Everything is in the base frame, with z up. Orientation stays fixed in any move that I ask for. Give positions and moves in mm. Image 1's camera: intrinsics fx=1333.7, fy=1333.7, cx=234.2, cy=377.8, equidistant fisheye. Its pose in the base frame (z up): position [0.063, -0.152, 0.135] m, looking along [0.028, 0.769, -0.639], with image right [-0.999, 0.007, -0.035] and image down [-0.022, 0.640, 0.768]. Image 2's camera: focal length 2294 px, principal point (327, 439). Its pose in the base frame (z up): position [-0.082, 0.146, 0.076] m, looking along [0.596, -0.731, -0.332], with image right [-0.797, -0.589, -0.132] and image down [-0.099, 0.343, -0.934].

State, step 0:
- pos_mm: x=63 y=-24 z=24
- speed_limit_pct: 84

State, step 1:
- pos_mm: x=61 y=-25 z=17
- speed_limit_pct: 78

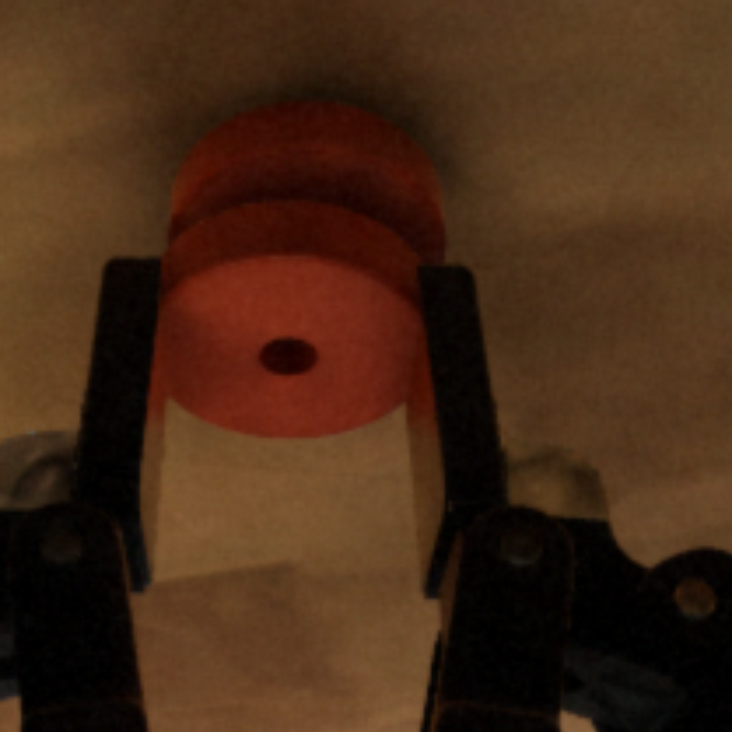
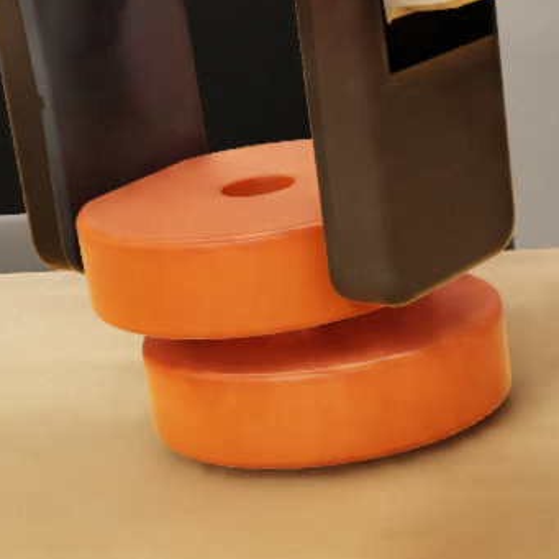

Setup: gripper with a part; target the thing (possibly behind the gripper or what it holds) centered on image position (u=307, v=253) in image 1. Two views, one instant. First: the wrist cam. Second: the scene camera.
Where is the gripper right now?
x=61 y=-25 z=17
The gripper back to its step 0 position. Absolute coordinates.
x=63 y=-24 z=24
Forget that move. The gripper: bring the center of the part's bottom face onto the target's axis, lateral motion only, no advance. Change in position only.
x=-2 y=-4 z=0
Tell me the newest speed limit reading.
78%
